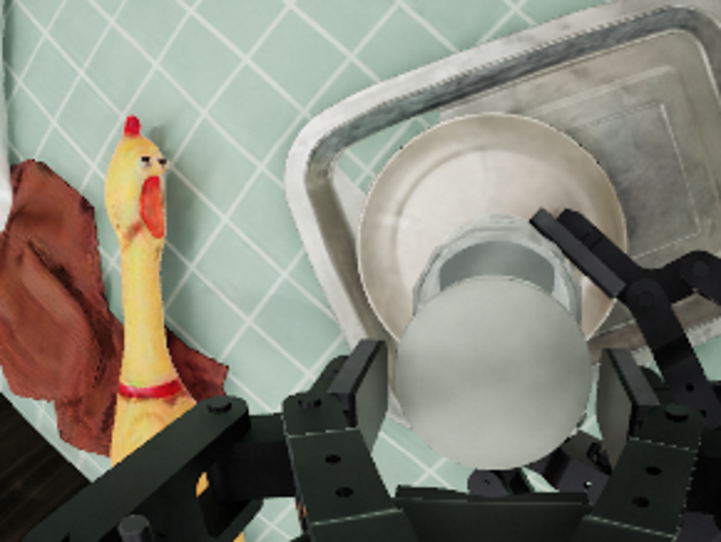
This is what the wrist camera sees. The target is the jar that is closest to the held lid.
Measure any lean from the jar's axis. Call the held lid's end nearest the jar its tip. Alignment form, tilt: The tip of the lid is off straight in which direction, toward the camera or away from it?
The tip is off straight by 11° away from the camera.

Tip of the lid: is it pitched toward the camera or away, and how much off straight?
Away, 11°

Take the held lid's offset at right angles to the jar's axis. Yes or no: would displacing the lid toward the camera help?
Yes
